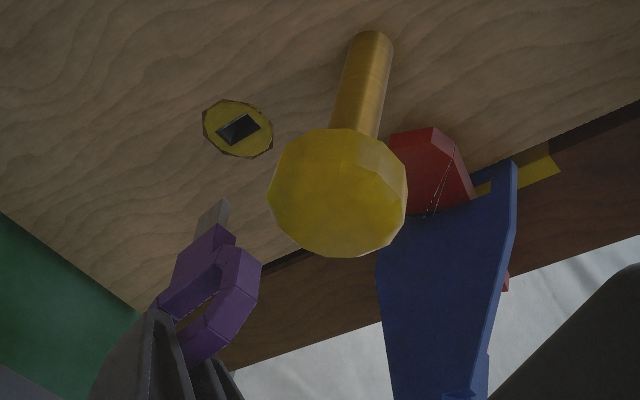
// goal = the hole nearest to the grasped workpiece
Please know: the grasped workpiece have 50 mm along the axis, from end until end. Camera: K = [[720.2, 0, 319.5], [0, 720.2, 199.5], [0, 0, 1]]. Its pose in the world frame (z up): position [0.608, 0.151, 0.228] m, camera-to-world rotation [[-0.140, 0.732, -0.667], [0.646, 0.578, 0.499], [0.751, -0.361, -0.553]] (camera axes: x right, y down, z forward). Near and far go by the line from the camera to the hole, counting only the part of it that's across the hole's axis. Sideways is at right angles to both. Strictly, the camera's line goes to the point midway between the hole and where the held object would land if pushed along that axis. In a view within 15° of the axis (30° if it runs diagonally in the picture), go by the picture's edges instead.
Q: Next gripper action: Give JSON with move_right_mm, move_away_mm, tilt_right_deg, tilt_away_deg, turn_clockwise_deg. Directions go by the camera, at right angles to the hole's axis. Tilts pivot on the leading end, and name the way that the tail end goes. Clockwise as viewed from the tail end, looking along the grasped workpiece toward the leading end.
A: {"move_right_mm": -2.4, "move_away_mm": -6.8, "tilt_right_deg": -6, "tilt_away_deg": 13, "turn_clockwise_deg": 6}

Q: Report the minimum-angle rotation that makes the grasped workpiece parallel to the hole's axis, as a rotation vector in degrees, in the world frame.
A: [1, 14, 1]

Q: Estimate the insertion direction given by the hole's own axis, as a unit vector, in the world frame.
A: [-1.00, 0.06, 0.02]

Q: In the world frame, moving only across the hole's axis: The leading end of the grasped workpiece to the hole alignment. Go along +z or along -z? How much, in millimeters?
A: +z, 4.8 mm

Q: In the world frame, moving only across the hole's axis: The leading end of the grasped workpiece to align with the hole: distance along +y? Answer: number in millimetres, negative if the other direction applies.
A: -5.3
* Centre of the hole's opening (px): [237, 129]
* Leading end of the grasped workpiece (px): [216, 206]
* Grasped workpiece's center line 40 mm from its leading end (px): [189, 324]
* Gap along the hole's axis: 21.2 mm
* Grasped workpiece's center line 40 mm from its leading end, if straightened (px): [160, 341]
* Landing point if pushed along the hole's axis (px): [239, 150]
